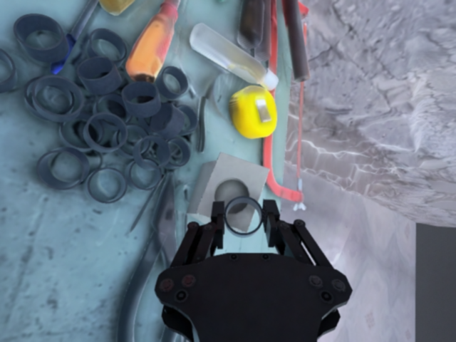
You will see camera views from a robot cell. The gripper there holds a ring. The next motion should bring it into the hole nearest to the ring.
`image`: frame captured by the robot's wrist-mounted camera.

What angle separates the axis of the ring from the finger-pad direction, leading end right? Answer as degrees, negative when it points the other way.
0
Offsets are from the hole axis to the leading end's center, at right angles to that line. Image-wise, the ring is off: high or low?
Low
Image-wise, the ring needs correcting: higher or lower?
Higher
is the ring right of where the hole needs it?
yes
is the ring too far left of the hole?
no
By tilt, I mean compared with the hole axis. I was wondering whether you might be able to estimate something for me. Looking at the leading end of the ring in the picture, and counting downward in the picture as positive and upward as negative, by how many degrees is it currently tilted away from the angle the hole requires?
+9°
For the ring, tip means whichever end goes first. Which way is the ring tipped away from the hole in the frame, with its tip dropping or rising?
dropping
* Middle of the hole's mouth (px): [231, 195]
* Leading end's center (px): [242, 218]
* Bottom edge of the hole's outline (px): [231, 214]
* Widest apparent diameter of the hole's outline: 37 px
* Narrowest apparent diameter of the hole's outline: 36 px
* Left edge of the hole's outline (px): [213, 195]
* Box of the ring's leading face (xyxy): [224, 200, 261, 237]
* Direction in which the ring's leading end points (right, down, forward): [0.02, 0.39, 0.92]
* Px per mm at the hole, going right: 1.1
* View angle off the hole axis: 8 degrees
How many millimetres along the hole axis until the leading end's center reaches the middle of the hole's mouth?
Unclear from nearly end-on: roughly 0 to 17 mm. A look from the side would help.
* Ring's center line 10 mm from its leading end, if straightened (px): [242, 218]
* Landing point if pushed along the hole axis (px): [243, 219]
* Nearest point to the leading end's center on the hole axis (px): [230, 193]
